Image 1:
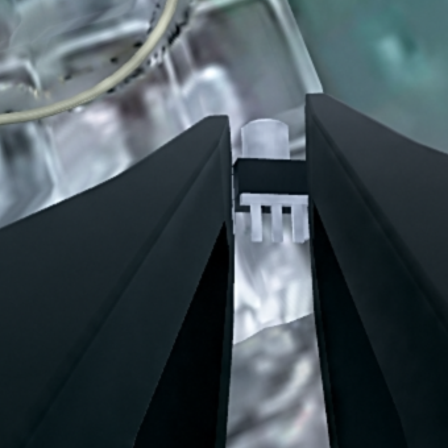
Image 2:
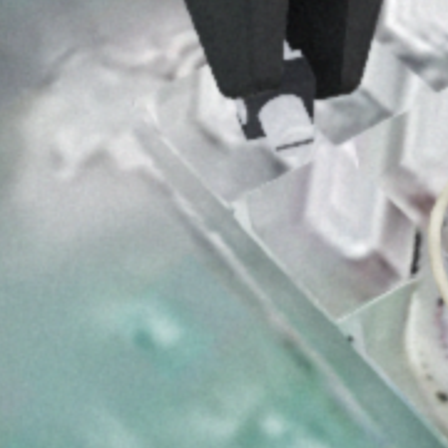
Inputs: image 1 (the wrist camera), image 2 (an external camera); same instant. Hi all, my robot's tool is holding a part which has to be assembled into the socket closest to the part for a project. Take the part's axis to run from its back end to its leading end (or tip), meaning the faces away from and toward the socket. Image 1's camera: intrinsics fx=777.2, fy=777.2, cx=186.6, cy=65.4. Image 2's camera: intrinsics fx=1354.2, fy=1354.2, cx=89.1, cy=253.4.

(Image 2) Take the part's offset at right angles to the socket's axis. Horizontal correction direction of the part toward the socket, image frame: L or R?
L

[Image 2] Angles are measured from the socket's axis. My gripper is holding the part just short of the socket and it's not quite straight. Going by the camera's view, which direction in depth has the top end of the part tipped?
Toward the camera

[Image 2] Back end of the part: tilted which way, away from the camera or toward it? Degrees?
Toward the camera, 6°

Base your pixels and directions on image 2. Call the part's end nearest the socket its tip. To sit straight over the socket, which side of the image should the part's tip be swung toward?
Left

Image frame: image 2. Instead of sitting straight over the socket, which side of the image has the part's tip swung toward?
Right
